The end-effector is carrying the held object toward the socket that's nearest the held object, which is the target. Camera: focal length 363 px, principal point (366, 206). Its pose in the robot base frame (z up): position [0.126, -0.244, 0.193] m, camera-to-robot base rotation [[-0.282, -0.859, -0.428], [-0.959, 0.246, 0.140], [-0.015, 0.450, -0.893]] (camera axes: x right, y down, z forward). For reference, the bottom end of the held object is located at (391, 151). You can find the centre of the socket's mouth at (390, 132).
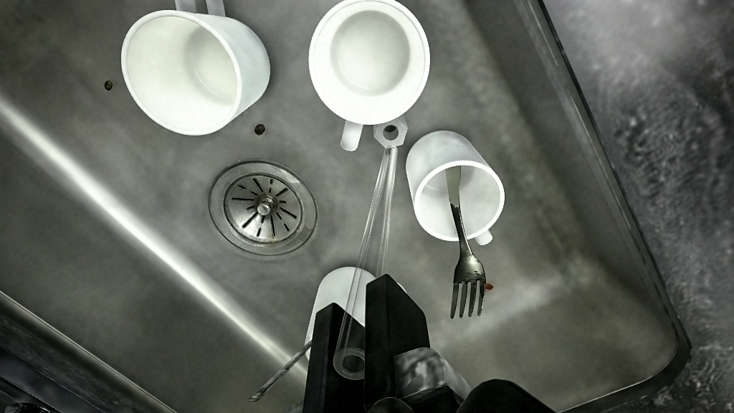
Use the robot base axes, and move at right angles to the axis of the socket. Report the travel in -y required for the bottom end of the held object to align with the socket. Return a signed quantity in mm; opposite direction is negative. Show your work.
Move right ≈ 1.8 mm, along [-0.11, -0.99, 0.00]
Move away from the camera ≈ -7.6 mm, along [-0.99, 0.11, 0.00]
y: 1.8 × -0.99 + -7.6 × 0.11 = -2.6 mm
So: 2.6

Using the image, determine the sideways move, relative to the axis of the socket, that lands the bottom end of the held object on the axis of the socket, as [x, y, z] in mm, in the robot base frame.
[7.4, -2.7, 0.0]

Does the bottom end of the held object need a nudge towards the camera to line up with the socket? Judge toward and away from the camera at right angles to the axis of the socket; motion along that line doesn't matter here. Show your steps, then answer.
Leading end at (391, 151), socket at (390, 132)
Gap along the axis ≈ 24.5 mm
Pushed straight in, it lands at (389, 142)
Its miss has a component of 9.0 px away from the camera
Scale that way ≈ 1.19 px/mm
Offset = 9.0 / 1.19 = 7.6 mm
So: yes

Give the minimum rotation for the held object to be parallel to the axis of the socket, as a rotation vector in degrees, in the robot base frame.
[4, -5, 0]

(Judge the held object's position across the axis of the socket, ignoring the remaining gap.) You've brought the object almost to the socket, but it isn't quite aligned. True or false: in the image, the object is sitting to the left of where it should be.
True

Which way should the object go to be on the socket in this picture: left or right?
right

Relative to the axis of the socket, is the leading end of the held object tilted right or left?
right

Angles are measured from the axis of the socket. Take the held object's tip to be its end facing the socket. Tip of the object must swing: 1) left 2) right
1

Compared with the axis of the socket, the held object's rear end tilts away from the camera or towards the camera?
towards

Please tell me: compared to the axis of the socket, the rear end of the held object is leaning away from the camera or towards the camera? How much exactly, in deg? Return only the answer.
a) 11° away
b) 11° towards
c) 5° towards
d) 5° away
c

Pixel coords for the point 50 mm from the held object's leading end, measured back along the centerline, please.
(387, 170)

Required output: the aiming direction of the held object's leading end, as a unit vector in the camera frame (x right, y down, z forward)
[0.11, -0.39, 0.92]

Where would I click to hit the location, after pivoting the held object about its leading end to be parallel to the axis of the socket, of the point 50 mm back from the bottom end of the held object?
(394, 175)
